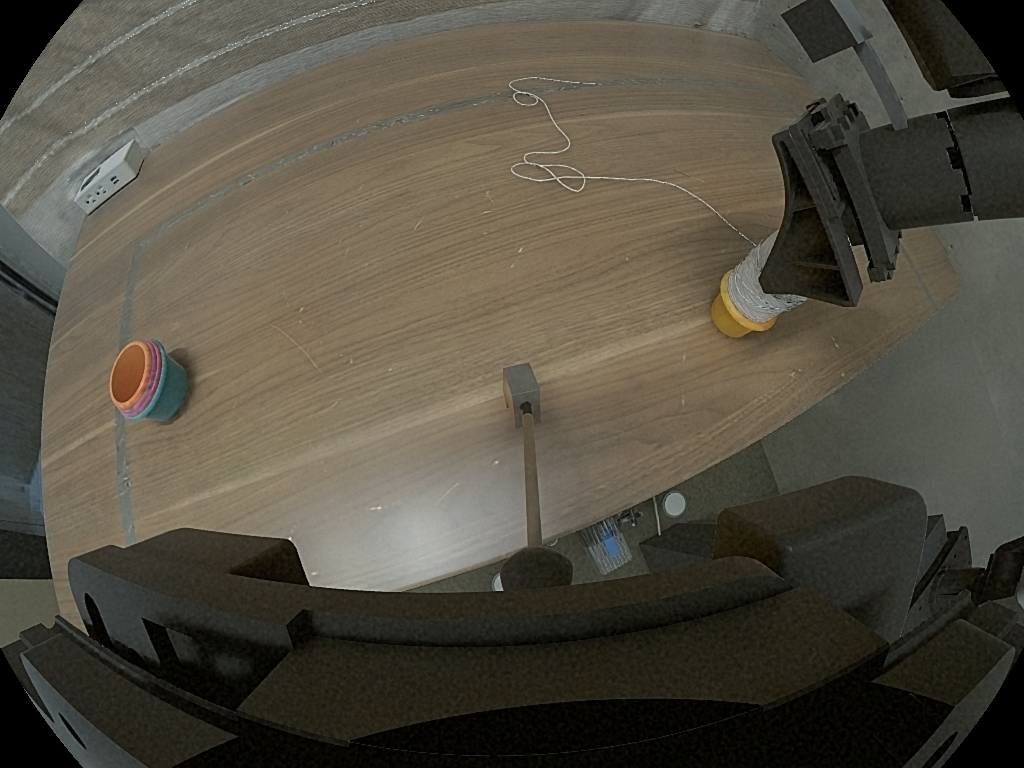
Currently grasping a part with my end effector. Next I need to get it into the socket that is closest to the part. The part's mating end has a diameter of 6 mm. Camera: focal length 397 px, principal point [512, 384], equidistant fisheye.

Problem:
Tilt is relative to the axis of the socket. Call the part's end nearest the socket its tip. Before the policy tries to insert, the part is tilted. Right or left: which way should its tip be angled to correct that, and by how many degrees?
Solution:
Left, 10 degrees
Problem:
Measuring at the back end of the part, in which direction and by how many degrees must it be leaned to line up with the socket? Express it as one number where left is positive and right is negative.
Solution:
-10°
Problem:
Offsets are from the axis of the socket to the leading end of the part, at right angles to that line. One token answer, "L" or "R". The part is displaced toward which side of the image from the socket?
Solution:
R
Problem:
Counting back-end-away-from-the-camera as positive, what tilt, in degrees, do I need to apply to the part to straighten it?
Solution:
13 degrees
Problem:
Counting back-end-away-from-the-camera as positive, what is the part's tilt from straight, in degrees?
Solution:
-13 degrees
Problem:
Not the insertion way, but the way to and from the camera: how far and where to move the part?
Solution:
6.3 mm farther from the camera
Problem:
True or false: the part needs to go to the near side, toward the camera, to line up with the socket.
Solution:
False
